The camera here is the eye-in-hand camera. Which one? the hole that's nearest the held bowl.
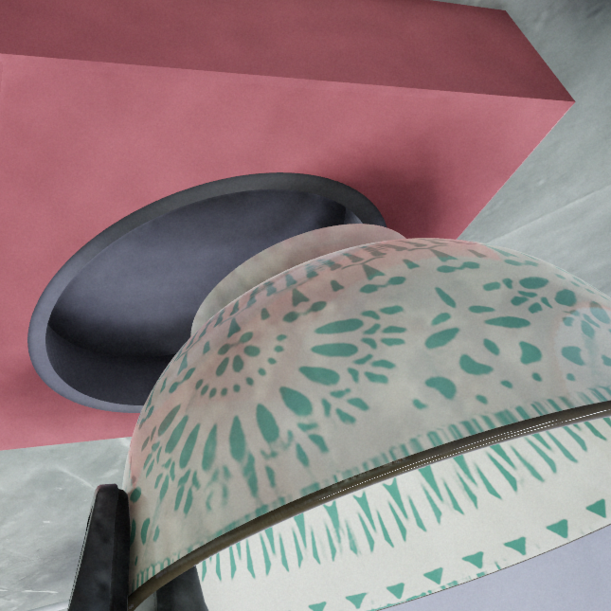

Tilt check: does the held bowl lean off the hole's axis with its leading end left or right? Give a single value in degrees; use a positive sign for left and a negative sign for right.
0
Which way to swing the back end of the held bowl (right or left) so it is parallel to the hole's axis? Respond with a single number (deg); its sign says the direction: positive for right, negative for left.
0
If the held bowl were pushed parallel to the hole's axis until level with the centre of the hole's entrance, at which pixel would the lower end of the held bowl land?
(290, 281)
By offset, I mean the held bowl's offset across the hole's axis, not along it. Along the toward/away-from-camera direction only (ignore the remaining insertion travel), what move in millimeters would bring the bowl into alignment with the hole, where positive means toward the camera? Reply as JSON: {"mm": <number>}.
{"mm": -0.8}
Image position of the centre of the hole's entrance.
(210, 317)
